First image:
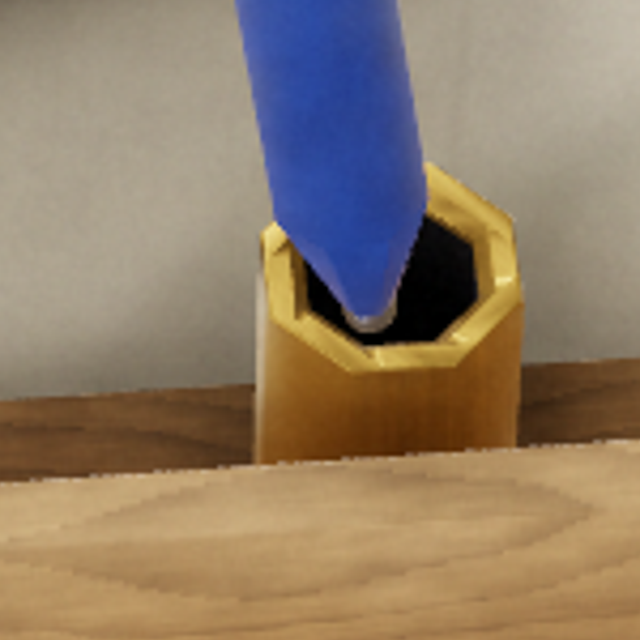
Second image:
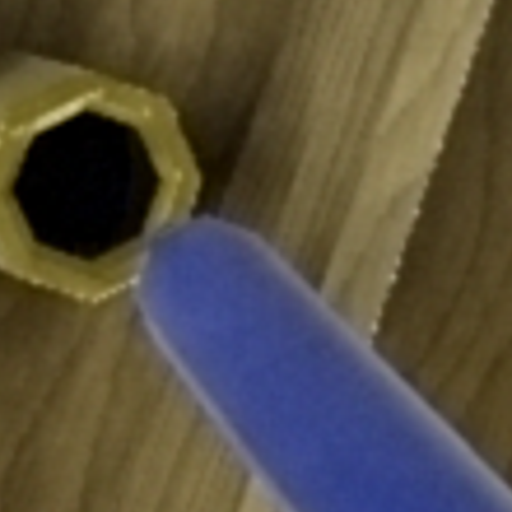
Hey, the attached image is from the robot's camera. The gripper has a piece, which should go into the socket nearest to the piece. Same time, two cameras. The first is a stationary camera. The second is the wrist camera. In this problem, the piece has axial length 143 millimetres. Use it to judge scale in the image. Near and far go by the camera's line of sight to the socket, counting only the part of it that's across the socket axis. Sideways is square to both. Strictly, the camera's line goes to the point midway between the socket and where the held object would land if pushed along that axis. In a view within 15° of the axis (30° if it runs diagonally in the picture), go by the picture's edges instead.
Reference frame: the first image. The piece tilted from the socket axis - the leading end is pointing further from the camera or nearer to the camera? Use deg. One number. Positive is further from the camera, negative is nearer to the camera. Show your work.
Leading end at (372, 321)
20 mm back along its center line: (340, 137)
If it were straight, that would be at (377, 138)
The difference has a component of 1.3 px further from the camera
At about 12.5 px/mm, that's 1.3 / 12.5 = 0.1 mm
Its tail end leans asin(0.1 / 20) = 0° that way
Answer: 0

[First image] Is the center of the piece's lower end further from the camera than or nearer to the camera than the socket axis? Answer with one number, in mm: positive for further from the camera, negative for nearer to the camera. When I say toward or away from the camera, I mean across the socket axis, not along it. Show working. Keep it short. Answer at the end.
The first image: leading end at (372, 321), socket at (391, 266)
The second image: leading end at (166, 241), socket at (90, 186)
Let g be the gap along the axis, d the offset away from the first image's camera, and s the offset to the right in the first image
s ≈ -1.2 mm
In the first image it looks -3.7 mm out along the axis: 0.59 g + 0.81 d = -3.7
In the second image it looks 7.2 mm out along the axis: 0.25 g - 0.97 d + 0.04 s = 7.2
Solving: g = 2.9 mm, d = -6.7 mm
Answer: -6.7
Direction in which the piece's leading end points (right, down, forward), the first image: [0.12, 0.61, 0.78]
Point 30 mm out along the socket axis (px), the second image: (189, 231)
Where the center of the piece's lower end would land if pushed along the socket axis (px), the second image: (156, 236)
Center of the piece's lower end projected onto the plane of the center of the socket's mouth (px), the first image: (371, 348)

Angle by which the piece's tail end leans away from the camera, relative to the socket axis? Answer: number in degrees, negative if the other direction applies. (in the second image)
-1
